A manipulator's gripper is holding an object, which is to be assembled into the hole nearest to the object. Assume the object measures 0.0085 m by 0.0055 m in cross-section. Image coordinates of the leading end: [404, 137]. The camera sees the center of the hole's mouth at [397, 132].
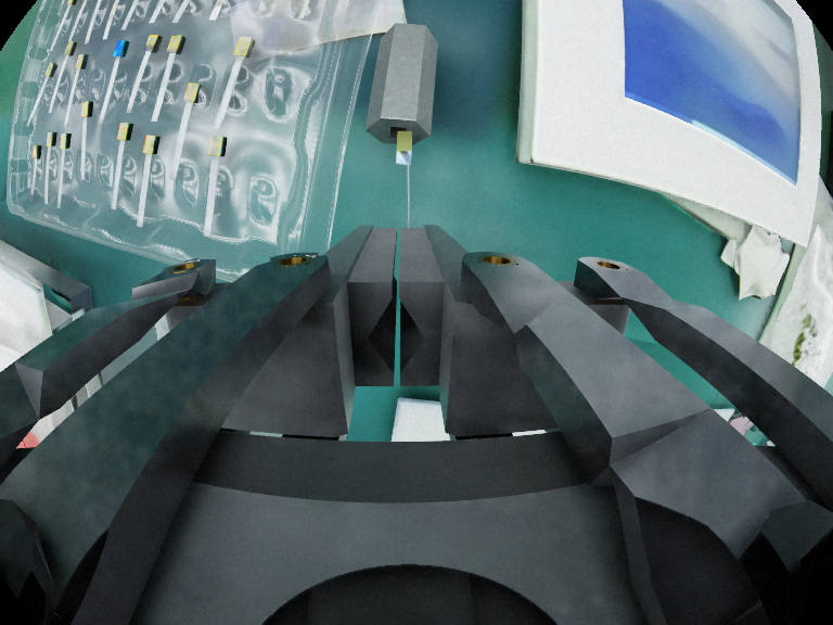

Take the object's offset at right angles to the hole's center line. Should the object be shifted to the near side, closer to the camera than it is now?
Yes

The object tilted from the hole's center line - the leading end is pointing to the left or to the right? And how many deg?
Left, 3°

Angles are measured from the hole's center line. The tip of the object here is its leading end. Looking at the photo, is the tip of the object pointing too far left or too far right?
It's pointing too far left.

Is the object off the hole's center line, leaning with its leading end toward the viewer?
No

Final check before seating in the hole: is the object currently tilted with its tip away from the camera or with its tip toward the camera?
It is tilted with its tip 20° away from the camera.

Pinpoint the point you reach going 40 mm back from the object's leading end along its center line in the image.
[402, 222]

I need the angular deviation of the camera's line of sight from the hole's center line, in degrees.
62°

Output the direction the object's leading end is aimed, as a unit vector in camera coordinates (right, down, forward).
[0.00, -0.96, 0.30]

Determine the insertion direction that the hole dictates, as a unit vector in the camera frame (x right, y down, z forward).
[0.08, -1.00, -0.04]

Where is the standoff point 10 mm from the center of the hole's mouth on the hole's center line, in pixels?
[395, 155]

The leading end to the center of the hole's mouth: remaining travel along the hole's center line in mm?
1.3 mm

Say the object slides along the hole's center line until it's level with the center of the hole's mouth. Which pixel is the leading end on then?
[404, 135]
